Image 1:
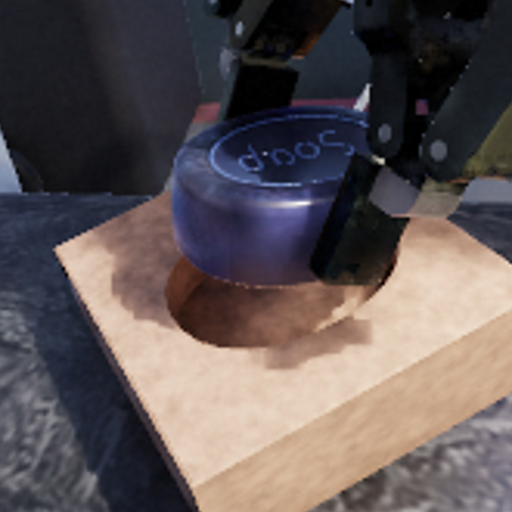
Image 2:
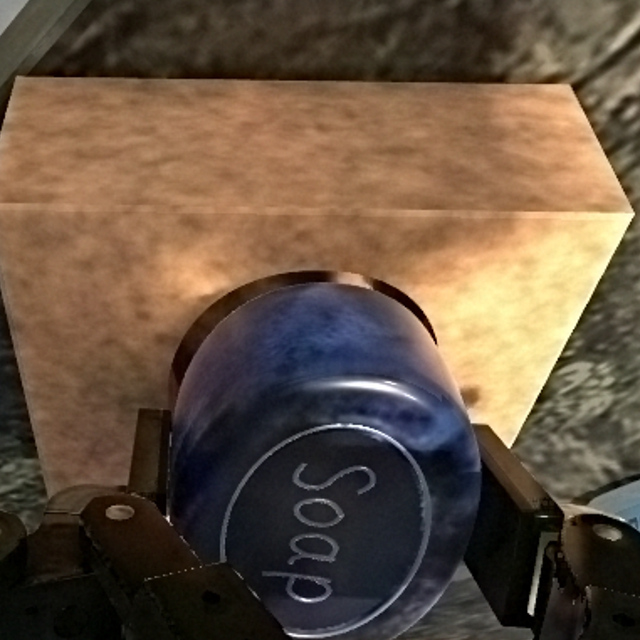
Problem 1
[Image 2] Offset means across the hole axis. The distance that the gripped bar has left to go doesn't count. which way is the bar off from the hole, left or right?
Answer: right

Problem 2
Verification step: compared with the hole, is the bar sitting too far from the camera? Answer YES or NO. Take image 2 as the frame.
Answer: NO

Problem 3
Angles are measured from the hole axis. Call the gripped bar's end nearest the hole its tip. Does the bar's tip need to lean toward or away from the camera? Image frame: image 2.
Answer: It needs to lean toward the camera.

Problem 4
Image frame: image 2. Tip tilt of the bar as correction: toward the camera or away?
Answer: As correction, the tip should be tilted 14° toward the camera.

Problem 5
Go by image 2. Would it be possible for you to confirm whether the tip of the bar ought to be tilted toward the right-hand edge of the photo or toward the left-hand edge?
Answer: It ought to be tilted toward the right-hand edge.

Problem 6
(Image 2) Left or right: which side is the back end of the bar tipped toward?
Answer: Right

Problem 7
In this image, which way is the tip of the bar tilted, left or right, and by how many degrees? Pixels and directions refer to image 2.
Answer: Left, 3 degrees
